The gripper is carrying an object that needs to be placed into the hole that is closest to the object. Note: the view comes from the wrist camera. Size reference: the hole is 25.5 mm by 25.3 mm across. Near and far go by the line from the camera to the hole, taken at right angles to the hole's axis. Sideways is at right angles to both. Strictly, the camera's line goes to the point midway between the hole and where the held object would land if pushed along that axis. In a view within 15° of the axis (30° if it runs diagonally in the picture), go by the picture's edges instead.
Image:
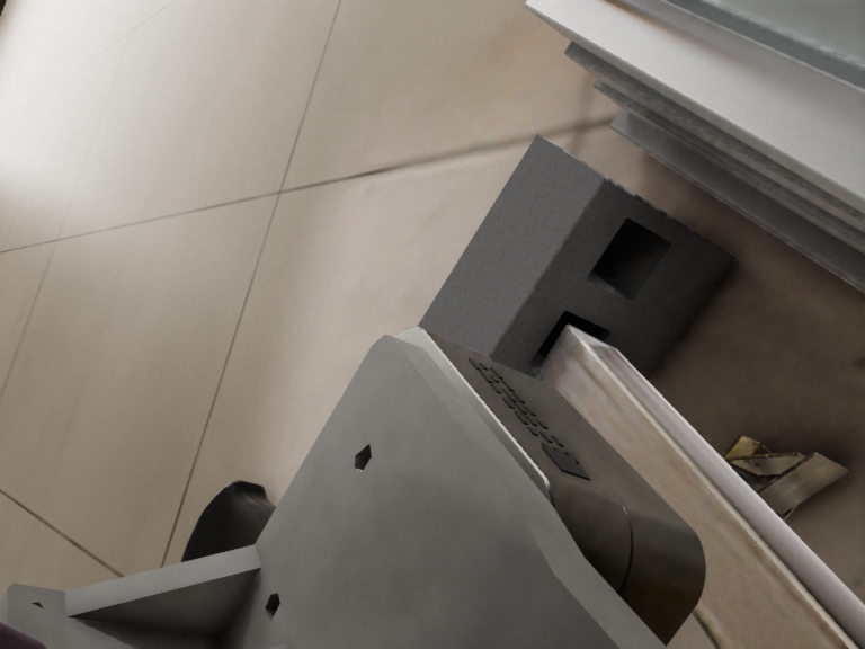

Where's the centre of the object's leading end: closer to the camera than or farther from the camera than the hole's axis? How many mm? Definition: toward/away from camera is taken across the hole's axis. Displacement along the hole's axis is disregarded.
0.1 mm closer

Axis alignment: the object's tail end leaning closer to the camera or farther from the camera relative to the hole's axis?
closer

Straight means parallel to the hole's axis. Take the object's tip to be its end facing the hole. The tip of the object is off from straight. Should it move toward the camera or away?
toward

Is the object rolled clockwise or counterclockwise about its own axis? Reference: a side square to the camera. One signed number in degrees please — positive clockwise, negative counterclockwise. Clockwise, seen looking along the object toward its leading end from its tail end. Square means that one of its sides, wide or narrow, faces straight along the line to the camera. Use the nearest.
-21

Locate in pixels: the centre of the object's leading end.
(576, 363)

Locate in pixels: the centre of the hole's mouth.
(569, 350)

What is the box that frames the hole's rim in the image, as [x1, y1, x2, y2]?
[525, 310, 611, 387]

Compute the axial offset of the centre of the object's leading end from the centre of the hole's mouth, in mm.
7.5

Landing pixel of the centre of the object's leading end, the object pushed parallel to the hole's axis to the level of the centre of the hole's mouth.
(565, 353)
